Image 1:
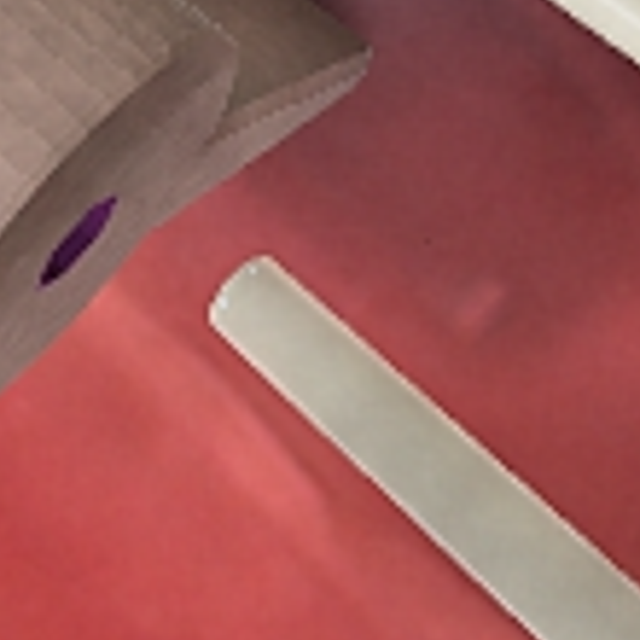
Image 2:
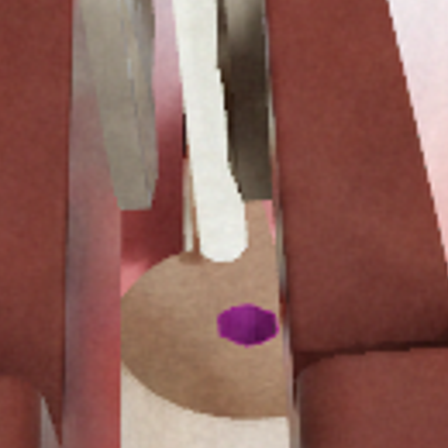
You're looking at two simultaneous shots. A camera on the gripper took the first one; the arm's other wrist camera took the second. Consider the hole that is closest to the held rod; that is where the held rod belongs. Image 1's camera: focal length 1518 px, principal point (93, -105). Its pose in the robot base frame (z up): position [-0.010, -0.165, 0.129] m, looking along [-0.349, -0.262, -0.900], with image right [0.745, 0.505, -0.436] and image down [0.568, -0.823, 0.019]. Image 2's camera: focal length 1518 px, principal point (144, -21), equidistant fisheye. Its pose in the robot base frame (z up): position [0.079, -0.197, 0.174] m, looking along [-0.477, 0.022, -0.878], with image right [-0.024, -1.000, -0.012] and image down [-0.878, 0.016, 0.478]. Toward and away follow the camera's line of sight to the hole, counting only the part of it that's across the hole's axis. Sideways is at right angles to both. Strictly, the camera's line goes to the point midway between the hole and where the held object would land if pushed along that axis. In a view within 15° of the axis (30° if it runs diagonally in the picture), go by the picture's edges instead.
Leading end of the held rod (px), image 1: (240, 291)
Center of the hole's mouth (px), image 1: (78, 241)
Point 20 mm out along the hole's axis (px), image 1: (359, 487)
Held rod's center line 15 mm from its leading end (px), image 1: (445, 481)
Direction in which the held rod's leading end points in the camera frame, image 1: [-0.64, -0.50, 0.58]
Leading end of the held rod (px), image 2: (223, 242)
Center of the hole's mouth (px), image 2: (247, 325)
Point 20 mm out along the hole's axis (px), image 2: (250, 174)
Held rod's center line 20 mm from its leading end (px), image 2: (211, 117)
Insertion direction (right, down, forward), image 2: [0.02, 0.88, 0.48]
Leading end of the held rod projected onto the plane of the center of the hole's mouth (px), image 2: (222, 304)
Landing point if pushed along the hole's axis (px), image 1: (126, 194)
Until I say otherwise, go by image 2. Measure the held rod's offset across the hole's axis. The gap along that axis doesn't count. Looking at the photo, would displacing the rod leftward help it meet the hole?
No
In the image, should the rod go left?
No
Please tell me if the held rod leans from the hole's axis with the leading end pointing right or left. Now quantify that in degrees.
3 deg right
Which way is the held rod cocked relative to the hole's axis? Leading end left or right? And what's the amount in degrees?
3 deg right
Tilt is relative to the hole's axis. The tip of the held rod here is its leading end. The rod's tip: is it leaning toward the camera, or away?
away
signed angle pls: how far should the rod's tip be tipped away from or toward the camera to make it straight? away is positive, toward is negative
-15°
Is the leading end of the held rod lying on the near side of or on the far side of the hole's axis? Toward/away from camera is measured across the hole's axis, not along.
Far side
